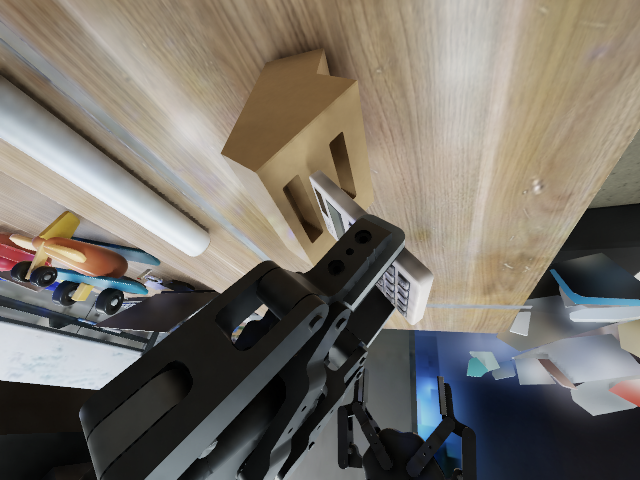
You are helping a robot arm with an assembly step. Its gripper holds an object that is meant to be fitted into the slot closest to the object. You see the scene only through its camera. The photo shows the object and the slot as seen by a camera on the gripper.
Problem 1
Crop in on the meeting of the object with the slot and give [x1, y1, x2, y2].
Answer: [270, 60, 560, 350]
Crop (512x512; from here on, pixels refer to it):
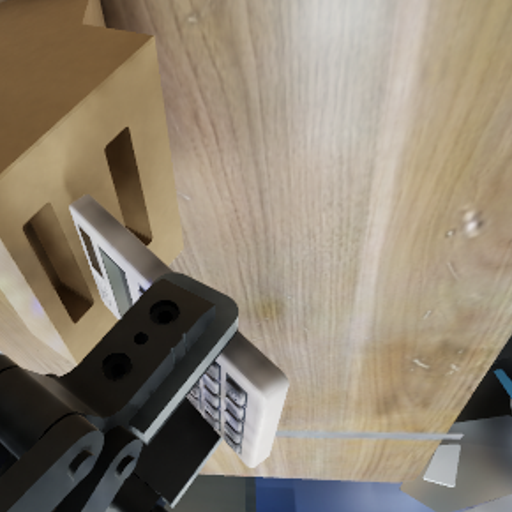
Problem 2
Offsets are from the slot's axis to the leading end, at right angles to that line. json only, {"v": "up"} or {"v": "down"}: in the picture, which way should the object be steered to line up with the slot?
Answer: {"v": "down"}
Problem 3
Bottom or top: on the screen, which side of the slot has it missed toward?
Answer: top
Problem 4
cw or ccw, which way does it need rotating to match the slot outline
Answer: ccw
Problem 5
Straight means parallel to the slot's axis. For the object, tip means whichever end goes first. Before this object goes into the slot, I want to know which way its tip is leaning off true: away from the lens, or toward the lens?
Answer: Away from the lens
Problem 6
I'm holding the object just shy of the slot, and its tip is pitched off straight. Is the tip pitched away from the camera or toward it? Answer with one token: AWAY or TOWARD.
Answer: AWAY
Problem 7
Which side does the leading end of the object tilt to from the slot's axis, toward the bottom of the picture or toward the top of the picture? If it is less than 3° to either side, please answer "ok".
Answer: up
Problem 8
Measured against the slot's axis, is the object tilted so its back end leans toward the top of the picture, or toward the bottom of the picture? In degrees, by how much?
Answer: 15° down
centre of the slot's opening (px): x=63, y=270
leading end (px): x=95, y=252
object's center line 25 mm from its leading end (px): x=133, y=294
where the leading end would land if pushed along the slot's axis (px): x=79, y=244
